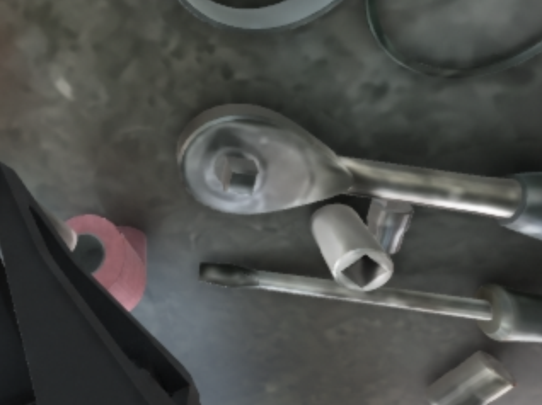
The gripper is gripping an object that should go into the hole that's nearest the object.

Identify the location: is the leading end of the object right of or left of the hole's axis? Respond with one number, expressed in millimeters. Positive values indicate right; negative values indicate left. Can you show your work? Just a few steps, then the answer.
Leading end at (63, 241), hole at (83, 254)
Gap along the axis ≈ 14.4 mm
Pushed straight in, it lands at (75, 251)
Its miss has a component of 8.0 px left
Scale that way ≈ 2.19 px/mm
Offset = 8.0 / 2.19 = 3.7 mm
=> -3.7

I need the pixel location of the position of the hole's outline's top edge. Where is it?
(82, 234)

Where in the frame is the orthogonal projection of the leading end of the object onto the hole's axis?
(72, 244)

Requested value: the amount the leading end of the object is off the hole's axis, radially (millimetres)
4.0 mm
